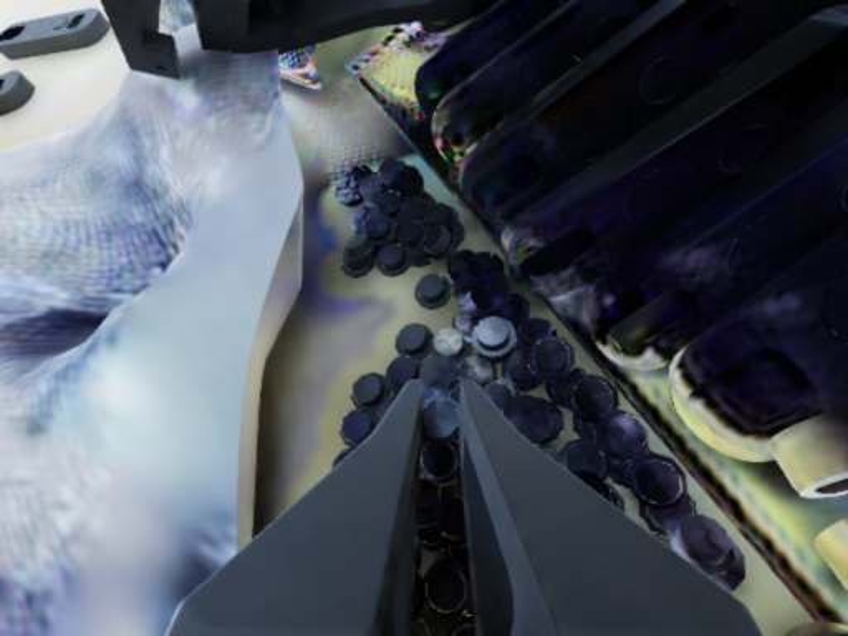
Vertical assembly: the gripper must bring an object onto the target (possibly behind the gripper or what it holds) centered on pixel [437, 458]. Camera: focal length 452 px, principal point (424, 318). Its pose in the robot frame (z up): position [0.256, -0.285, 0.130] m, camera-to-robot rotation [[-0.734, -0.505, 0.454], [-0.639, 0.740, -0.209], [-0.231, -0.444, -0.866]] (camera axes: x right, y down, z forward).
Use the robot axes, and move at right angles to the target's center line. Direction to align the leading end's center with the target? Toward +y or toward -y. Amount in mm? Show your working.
Move to the right ≈ -1.9 mm, along [-0.75, -0.66, 0.00]
Move toward the bottom of the picture ≈ 8.8 mm, along [-0.66, 0.75, 0.00]
y: -1.9 × -0.66 + 8.8 × 0.75 = 7.9 mm
Final answer: 7.9 mm +y
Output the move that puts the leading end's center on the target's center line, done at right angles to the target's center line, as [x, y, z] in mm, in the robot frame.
[-4.3, 7.9, 0.0]
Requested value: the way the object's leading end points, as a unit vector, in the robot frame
[0.29, 0.01, -0.96]
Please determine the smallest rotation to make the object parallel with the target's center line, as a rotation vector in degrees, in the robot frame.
[-1, 17, 0]
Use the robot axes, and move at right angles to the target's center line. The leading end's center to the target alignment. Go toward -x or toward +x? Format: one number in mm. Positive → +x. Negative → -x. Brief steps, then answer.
Move to the right ≈ -1.9 mm, along [-0.75, -0.66, 0.00]
Move toward the bottom of the picture ≈ 8.8 mm, along [-0.66, 0.75, 0.00]
x: -1.9 × -0.75 + 8.8 × -0.66 = -4.4 mm
Final answer: -4.4
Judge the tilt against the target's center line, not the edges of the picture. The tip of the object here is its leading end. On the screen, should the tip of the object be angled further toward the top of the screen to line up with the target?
No
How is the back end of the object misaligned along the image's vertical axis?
Tilted down
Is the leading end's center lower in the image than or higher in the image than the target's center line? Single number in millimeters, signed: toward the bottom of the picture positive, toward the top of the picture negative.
-8.8
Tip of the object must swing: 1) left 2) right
2
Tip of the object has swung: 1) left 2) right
1
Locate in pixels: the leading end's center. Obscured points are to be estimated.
(439, 420)
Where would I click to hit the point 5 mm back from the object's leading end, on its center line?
(440, 418)
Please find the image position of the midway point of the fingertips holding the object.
(440, 398)
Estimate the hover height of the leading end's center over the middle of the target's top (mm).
5.9
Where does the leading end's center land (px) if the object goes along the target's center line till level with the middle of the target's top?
(444, 425)
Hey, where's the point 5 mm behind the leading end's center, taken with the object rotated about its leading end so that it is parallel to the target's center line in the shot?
(435, 415)
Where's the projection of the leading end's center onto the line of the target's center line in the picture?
(433, 454)
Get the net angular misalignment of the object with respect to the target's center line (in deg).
17
